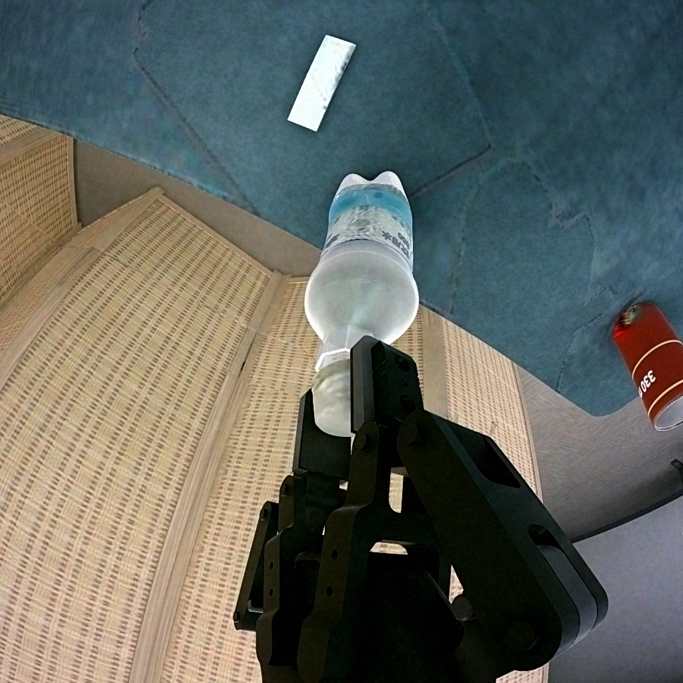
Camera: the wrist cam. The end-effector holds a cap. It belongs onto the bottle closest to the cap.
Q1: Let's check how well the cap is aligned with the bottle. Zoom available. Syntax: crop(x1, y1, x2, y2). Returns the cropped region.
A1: crop(290, 290, 430, 430)
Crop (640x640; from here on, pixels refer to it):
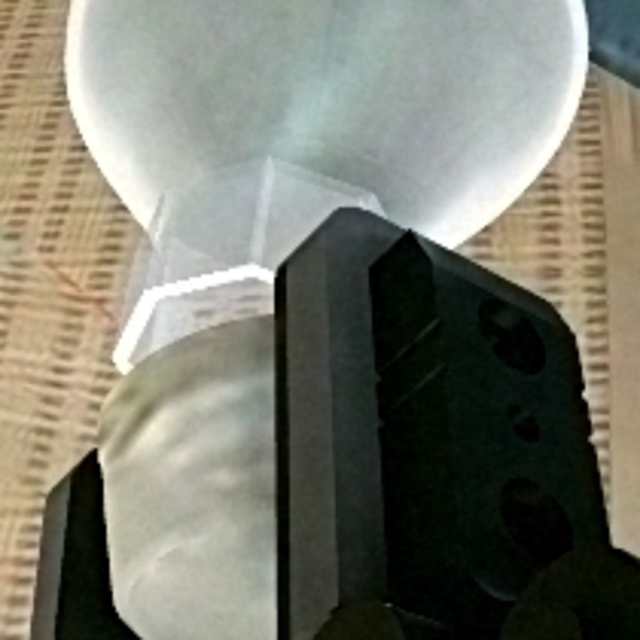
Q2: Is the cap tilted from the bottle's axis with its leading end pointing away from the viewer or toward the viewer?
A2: toward
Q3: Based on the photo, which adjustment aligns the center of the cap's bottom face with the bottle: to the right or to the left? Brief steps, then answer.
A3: Leading end at (279, 422), bottle at (258, 367)
Gap along the axis ≈ 5.1 mm
Pushed straight on, it lands at (285, 377)
Its miss has a component of 28.4 px to the right
Scale that way ≈ 11.3 px/mm
Offset = 28.4 / 11.3 = 2.5 mm
Answer: left
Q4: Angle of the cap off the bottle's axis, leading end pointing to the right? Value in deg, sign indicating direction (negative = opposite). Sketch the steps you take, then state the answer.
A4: Leading end at (279, 422)
10 mm back along its center line: (293, 522)
If it were straight, that would be at (267, 516)
The difference has a component of 26.5 px to the right
At about 12.08 px/mm, that's 26.5 / 12.08 = 2.2 mm
Its back end leans asin(2.2 / 10) = 13° that way, so its leading end points to the left
Answer: -13
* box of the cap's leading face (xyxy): [97, 312, 458, 513]
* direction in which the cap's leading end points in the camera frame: [-0.10, -0.76, 0.64]
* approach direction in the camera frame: [0.12, -0.71, 0.70]
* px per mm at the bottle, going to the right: 11.3
